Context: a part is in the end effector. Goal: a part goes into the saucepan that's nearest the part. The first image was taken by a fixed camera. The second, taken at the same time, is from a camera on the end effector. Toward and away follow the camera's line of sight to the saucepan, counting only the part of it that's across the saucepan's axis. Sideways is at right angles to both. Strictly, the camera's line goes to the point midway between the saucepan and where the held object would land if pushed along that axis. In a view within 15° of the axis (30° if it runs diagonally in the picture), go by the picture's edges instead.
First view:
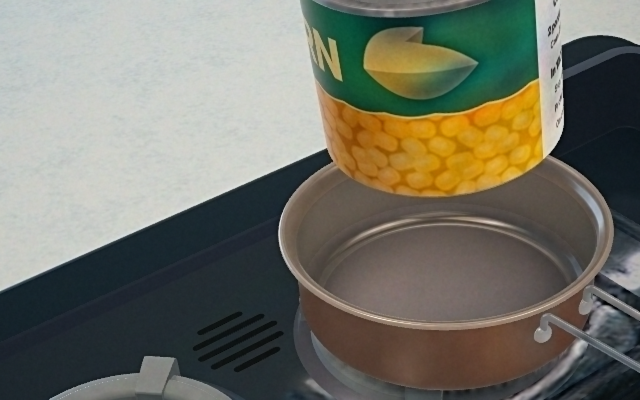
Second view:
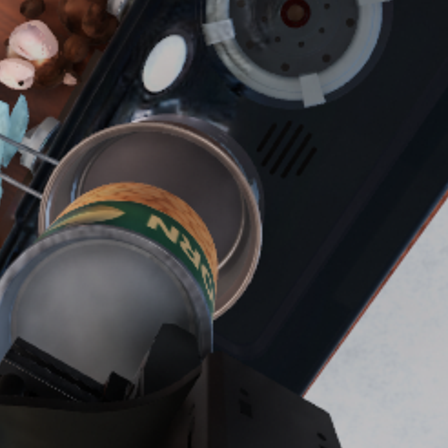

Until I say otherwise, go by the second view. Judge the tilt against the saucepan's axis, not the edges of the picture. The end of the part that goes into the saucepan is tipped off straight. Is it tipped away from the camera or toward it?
away
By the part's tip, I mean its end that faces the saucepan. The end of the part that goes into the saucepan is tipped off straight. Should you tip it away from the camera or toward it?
toward
